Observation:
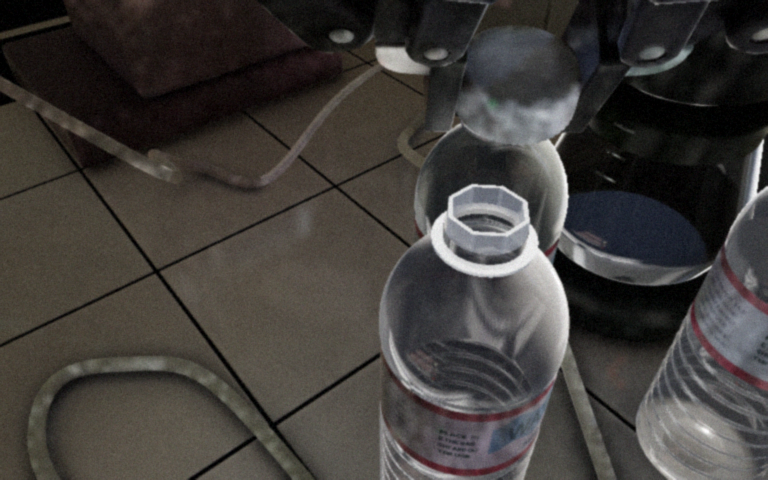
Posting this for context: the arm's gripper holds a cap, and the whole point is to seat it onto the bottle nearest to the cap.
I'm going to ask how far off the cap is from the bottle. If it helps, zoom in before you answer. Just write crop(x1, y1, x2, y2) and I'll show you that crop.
crop(370, 20, 670, 320)
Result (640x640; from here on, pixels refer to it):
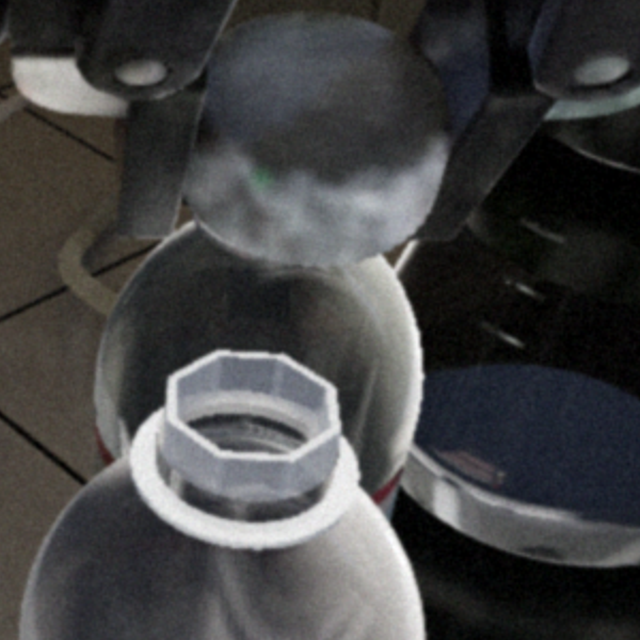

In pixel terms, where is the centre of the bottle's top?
[252, 402]

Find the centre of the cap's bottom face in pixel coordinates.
[303, 170]

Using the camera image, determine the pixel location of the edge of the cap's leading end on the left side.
[173, 150]

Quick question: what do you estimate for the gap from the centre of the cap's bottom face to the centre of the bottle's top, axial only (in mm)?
36.5 mm

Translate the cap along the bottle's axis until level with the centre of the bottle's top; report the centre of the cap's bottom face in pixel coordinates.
[264, 413]

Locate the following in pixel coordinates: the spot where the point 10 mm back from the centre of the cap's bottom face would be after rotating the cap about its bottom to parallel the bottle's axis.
[316, 89]

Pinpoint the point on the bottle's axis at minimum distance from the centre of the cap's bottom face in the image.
[289, 160]

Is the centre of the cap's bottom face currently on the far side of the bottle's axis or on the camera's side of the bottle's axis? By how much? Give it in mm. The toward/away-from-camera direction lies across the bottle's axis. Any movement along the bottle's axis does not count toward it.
Camera's side, 1.9 mm

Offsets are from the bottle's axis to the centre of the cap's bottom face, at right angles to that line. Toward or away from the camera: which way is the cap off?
Toward the camera

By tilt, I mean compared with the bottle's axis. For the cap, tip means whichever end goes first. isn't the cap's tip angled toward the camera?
no

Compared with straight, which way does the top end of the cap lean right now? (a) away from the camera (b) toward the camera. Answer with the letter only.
b

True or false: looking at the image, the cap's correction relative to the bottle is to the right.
False

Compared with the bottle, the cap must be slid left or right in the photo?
Left
